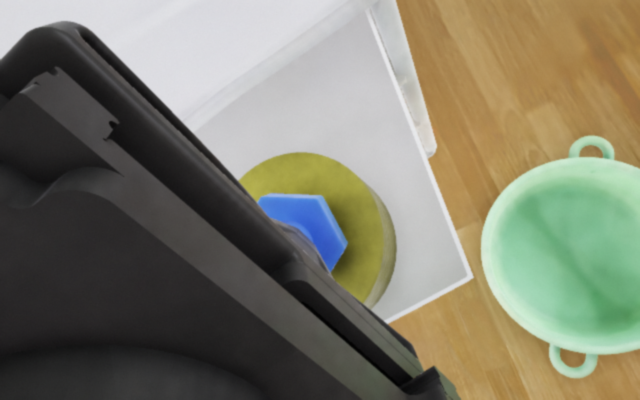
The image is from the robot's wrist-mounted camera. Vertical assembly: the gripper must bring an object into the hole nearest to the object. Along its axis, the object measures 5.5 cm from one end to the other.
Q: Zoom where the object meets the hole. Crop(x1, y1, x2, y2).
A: crop(210, 140, 420, 350)
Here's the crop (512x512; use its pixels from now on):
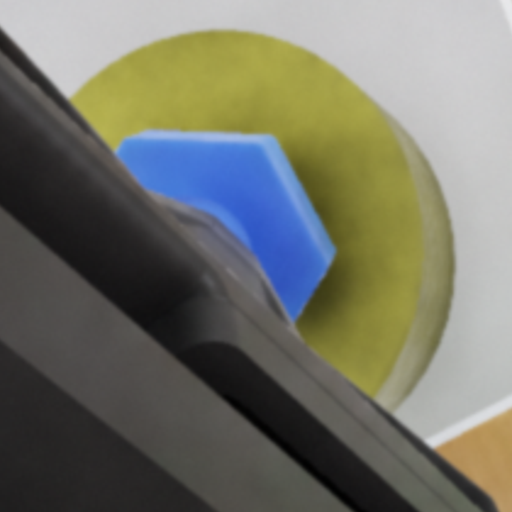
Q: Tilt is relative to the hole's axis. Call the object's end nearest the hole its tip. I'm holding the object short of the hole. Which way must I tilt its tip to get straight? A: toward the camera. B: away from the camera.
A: A
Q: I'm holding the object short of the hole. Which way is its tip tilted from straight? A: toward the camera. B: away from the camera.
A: B
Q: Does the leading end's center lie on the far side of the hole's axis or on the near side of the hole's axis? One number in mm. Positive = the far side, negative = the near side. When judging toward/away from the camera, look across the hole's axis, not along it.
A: -6
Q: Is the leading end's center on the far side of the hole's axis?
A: No
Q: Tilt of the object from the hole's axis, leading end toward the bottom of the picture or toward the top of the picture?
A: Up
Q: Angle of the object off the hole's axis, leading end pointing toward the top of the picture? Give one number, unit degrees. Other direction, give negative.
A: 14.5
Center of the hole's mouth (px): (197, 249)
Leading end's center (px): (208, 244)
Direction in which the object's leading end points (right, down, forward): [0.17, -0.11, 0.98]
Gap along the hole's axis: 9 mm
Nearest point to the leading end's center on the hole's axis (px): (178, 245)
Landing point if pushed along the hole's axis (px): (226, 248)
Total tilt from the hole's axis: 19.2°
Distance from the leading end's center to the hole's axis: 6 mm
